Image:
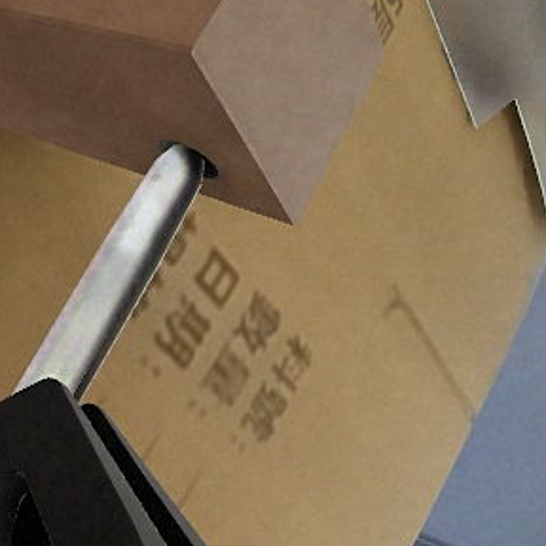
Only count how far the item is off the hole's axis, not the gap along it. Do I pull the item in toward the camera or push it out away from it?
Push it out away from the camera, 7 mm.

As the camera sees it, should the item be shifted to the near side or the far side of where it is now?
the far side

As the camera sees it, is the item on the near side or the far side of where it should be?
the near side
